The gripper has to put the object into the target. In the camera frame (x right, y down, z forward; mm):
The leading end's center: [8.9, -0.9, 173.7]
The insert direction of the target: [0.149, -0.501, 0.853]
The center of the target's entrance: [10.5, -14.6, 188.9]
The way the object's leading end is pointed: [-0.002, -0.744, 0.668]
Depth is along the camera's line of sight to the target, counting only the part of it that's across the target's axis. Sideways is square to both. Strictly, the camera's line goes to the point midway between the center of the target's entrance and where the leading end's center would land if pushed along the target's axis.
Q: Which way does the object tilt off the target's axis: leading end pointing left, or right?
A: left

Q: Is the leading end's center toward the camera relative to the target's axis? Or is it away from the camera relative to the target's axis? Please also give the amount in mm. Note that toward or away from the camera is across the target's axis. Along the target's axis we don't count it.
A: away, 3.8 mm

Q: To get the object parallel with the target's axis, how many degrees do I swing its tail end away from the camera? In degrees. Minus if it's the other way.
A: -16

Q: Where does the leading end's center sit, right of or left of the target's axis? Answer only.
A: right
